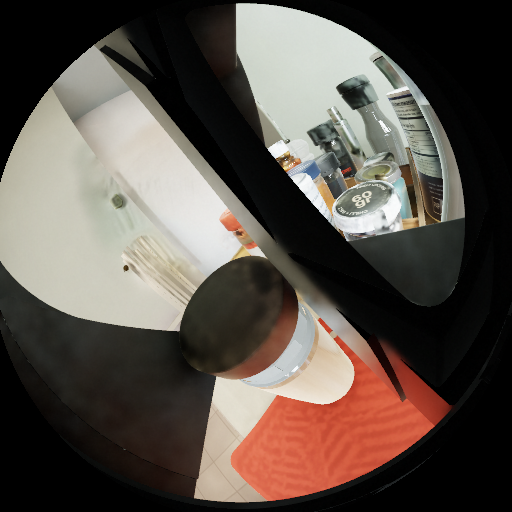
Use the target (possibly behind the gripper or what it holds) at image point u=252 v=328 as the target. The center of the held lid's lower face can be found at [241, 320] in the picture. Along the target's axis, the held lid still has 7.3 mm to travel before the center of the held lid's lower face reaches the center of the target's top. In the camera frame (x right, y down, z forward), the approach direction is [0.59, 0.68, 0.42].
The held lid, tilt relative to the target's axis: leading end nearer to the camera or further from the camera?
Further
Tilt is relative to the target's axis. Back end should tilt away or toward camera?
away
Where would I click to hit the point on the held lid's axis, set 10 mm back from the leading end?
[225, 309]
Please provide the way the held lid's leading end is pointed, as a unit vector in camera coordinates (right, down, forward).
[0.55, 0.63, 0.56]
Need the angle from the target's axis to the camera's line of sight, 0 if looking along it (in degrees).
50
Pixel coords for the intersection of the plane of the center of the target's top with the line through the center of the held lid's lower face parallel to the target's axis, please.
[251, 328]
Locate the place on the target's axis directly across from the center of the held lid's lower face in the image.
[241, 320]
